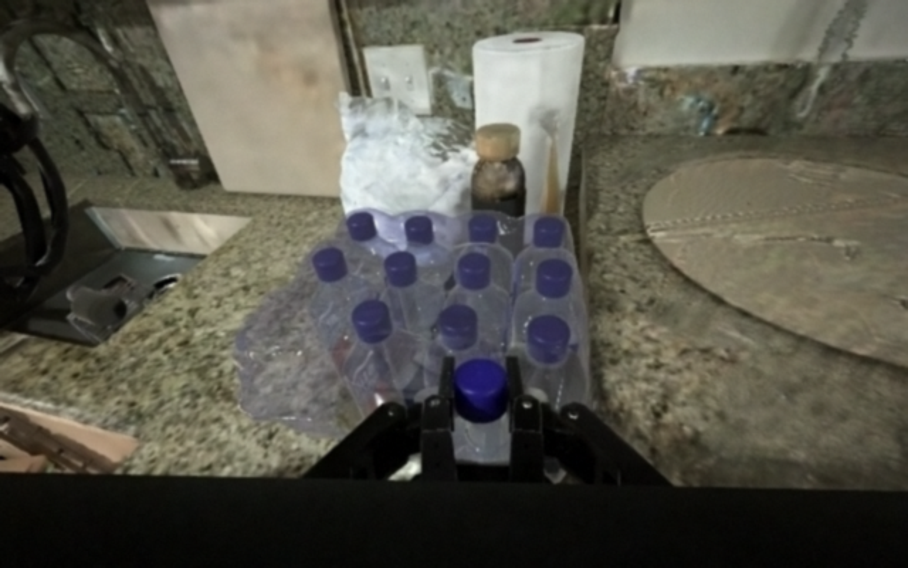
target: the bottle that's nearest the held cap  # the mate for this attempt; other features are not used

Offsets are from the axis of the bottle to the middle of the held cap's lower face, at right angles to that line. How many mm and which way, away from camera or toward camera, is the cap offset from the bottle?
1.8 mm away from the camera.
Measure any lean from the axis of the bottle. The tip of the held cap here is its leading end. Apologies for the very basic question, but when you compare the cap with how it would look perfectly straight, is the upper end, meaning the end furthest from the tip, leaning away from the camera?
Yes
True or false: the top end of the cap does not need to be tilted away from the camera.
True
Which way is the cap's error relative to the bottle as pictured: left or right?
Left
